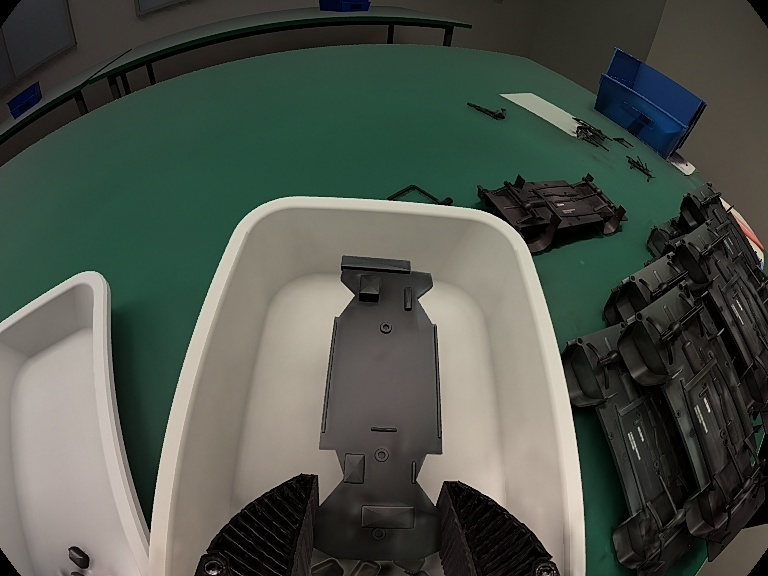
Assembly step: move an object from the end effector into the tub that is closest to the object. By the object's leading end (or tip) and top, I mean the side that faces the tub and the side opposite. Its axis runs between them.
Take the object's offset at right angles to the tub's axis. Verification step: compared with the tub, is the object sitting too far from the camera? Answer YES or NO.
YES
